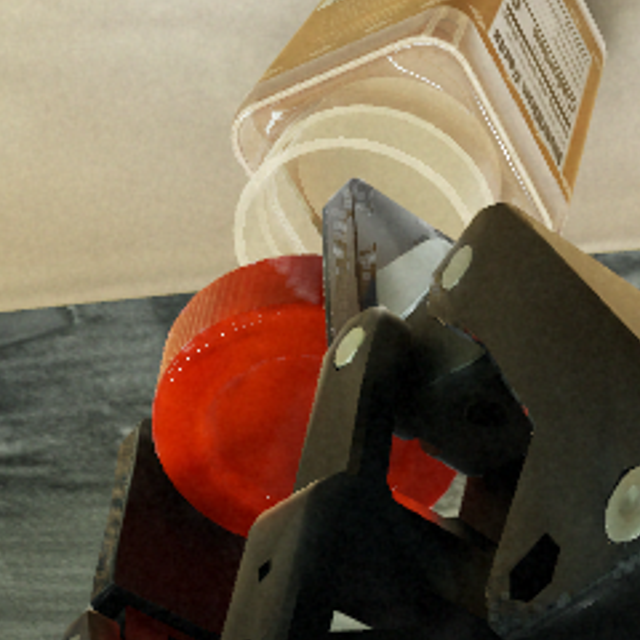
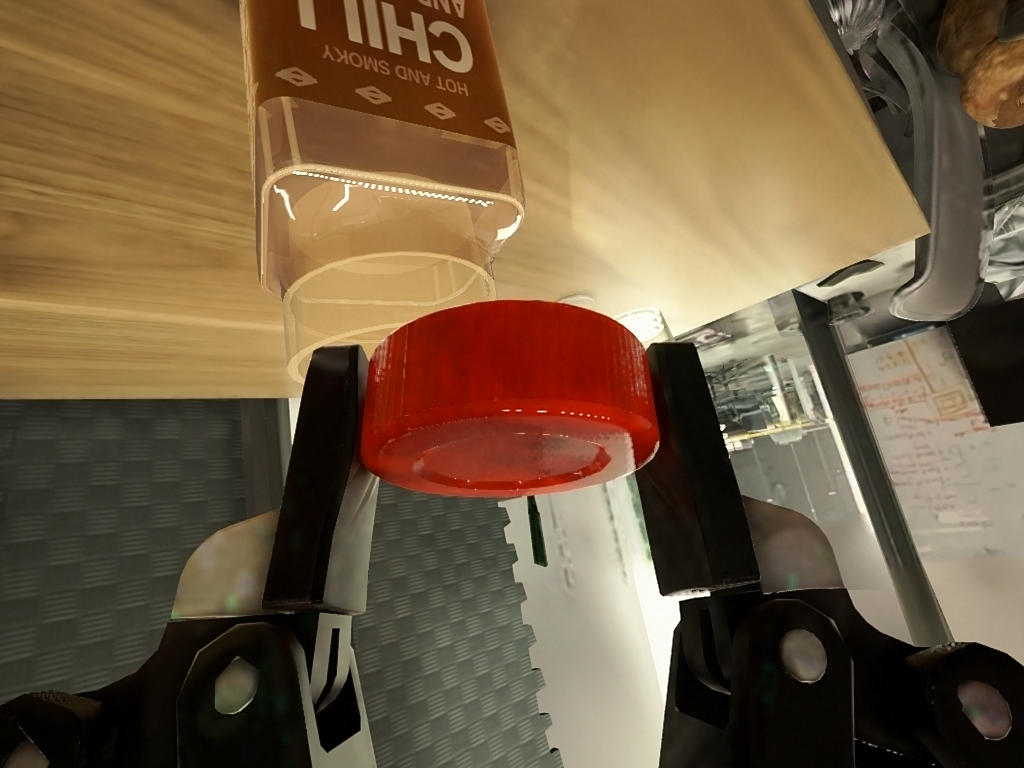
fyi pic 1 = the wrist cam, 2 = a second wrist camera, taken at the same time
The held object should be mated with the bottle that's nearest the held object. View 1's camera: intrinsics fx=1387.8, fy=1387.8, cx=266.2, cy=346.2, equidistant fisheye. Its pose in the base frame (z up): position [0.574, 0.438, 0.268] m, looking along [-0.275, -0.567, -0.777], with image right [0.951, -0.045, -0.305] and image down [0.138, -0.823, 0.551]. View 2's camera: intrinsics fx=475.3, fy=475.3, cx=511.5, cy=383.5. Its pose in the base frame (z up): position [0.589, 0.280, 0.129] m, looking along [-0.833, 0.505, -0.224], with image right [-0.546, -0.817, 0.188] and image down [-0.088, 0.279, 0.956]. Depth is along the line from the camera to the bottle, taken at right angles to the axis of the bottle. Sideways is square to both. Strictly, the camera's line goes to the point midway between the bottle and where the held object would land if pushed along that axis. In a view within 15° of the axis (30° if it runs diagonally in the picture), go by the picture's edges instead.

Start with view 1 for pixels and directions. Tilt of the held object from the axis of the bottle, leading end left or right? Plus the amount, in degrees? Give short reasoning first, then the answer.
Leading end at x=312, y=379
10 mm back along its center line: x=310, y=421
If it were straight, that would be at x=293, y=419
The difference has a component of 16.5 px right
At about 7.11 px/mm, that's 16.5 / 7.11 = 2.3 mm
Its tail end leans asin(2.3 / 10) = 13° that way, so its leading end points left
Answer: Left, 13°
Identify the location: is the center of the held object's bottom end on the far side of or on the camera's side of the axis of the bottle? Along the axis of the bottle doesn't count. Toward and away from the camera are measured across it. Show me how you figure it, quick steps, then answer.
View 1: leading end at x=312, y=379, bottle at x=356, y=254
View 2: leading end at x=508, y=378, bottle at x=403, y=363
Let g be the gap along the axis, d the offset away from view 1's camera, and s the offset to the right in view 1
s ≈ 2.3 mm
In view 1 it looks 19.2 mm out along the axis: 0.56 g + 0.83 d - 0.01 s = 19.2
In view 2 it looks 4.6 mm out along the axis: 0.95 g - 0.11 d - 0.28 s = 4.6
Solving: g = 7.6 mm, d = 18.0 mm
Answer: Far side
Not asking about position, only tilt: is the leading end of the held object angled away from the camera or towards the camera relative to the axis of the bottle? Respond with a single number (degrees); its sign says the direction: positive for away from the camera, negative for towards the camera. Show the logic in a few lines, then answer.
Leading end at x=312, y=379
10 mm back along its center line: x=310, y=421
If it were straight, that would be at x=293, y=419
The difference has a component of 5.1 px towards the camera
At about 5.36 px/mm, that's 5.1 / 5.36 = 1.0 mm
Its tail end leans asin(1.0 / 10) = 6° that way, so its leading end points away from the camera
Answer: 6
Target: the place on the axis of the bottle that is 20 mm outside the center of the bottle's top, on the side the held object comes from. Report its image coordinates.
x=318, y=330
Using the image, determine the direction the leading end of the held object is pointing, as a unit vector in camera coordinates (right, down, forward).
[0.06, -0.57, 0.82]
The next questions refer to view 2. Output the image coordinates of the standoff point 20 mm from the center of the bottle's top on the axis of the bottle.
x=420, y=477
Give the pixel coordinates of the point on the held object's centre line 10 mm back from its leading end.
x=511, y=437
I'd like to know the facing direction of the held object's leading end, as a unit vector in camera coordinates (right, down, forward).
[-0.05, -0.90, 0.43]
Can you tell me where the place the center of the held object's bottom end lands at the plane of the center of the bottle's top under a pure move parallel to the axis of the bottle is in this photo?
x=499, y=334
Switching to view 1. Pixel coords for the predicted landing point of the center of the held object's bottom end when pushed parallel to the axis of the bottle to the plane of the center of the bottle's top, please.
x=327, y=350
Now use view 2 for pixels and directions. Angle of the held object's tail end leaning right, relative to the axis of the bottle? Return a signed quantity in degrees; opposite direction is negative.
-9
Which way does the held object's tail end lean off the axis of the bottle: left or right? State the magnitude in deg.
Left, 9°
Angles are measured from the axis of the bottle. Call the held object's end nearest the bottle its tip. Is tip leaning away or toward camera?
away
